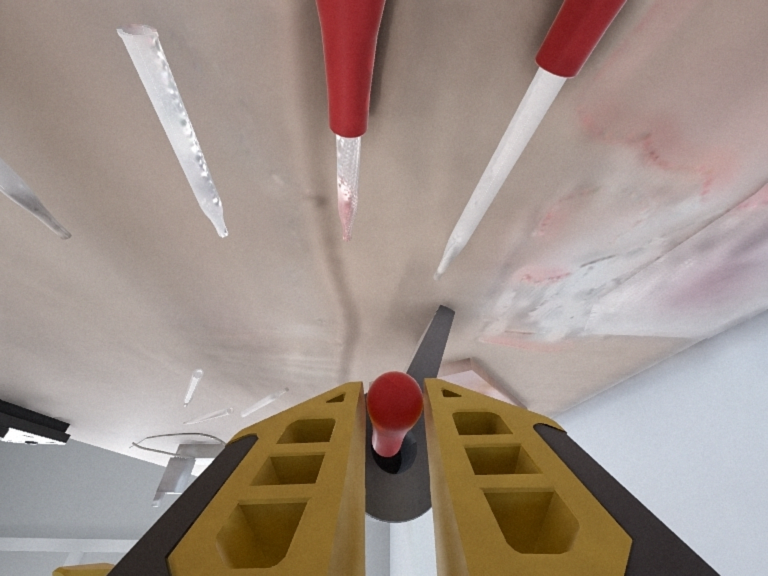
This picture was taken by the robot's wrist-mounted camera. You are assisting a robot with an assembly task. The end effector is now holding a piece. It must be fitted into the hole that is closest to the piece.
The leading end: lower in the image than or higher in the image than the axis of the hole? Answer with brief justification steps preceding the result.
Leading end at (386, 441), hole at (394, 446)
Gap along the axis ≈ 5.0 mm
Pushed straight in, it lands at (384, 443)
Its miss has a component of 2.1 px toward the top of the picture
Scale that way ≈ 3.04 px/mm
Offset = 2.1 / 3.04 = 0.7 mm
Answer: higher
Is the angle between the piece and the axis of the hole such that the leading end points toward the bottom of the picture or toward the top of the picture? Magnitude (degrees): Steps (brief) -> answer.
Leading end at (386, 441)
30 mm back along its center line: (393, 405)
If it were straight, that would be at (407, 419)
The difference has a component of 14.1 px toward the top of the picture
At about 3.76 px/mm, that's 14.1 / 3.76 = 3.8 mm
Its rear end leans asin(3.8 / 30) = 7° that way, so its leading end points toward the bottom of the picture
Answer: down, 7°
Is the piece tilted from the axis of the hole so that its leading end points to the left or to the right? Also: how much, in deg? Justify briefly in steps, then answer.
Leading end at (386, 441)
30 mm back along its center line: (393, 405)
If it were straight, that would be at (407, 419)
The difference has a component of 12.9 px to the left
At about 3.49 px/mm, that's 12.9 / 3.49 = 3.7 mm
Its rear end leans asin(3.7 / 30) = 7° that way, so its leading end points to the right
Answer: right, 7°
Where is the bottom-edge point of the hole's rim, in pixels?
(394, 474)
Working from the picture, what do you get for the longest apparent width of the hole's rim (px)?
53 px
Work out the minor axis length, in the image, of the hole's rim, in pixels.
46 px
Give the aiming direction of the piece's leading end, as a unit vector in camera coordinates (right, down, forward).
[-0.06, 0.71, 0.70]
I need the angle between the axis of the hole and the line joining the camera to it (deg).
16°
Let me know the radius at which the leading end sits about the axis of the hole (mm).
3.9 mm
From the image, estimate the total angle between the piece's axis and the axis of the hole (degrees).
10°
